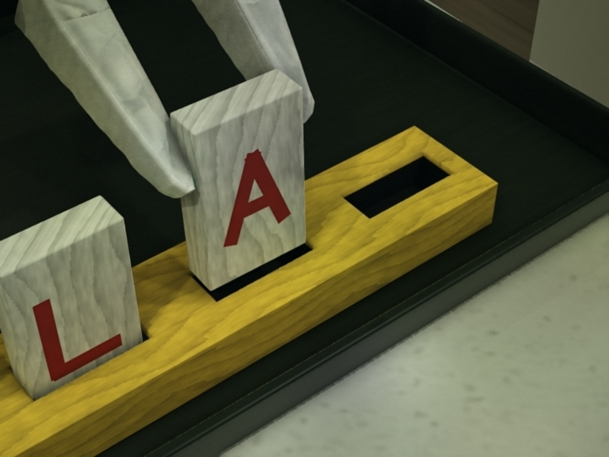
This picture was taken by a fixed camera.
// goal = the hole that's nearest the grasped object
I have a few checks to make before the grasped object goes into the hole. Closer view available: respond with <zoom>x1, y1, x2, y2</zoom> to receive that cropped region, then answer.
<zoom>50, 60, 370, 380</zoom>
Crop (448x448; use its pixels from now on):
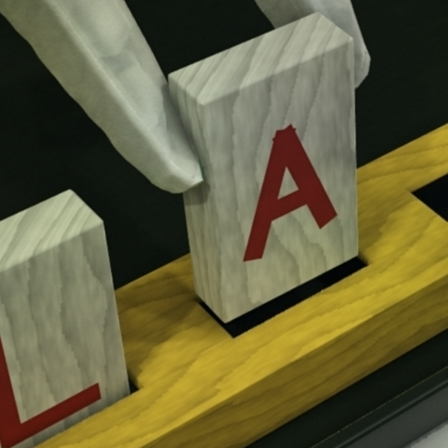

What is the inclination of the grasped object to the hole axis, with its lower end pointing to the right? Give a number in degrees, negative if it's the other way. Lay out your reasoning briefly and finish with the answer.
Lower end at (278, 274)
50 mm back along its center line: (263, 80)
If it were straight, that would be at (268, 80)
The difference has a component of 4.5 px to the left
At about 5.37 px/mm, that's 4.5 / 5.37 = 0.8 mm
Its top leans asin(0.8 / 50) = 1° that way, so its lower end points to the right
Final answer: 1

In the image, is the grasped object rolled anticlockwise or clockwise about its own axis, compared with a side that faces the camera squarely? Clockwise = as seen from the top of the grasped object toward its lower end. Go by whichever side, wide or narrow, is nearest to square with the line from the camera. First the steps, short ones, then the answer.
Across its lower end, its midline runs from (209, 309) to (343, 241)
Square to the camera, that would run from (196, 280) to (358, 268)
So it's rolled about 31° anticlockwise
Final answer: anticlockwise

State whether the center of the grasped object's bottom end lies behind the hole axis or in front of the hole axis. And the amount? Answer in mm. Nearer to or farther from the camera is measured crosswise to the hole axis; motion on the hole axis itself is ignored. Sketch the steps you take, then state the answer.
Lower end at (278, 274), hole at (284, 280)
Gap along the axis ≈ 4.3 mm
Pushed straight in, it lands at (278, 289)
Its miss has a component of 8.7 px toward the viewer
Scale that way ≈ 3.27 px/mm
Offset = 8.7 / 3.27 = 2.7 mm
Final answer: in front, 2.7 mm

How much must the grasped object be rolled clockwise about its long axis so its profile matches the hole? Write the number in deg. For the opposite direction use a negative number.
-2

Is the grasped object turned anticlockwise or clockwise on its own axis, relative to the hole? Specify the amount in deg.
clockwise, 2 deg

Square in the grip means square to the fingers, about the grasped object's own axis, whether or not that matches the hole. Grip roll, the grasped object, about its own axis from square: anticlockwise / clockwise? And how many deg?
0 deg
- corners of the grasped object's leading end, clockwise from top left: (193, 293), (327, 226), (360, 256), (225, 326)
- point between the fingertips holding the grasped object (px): (268, 136)
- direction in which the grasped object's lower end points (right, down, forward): [0.02, 0.74, 0.67]
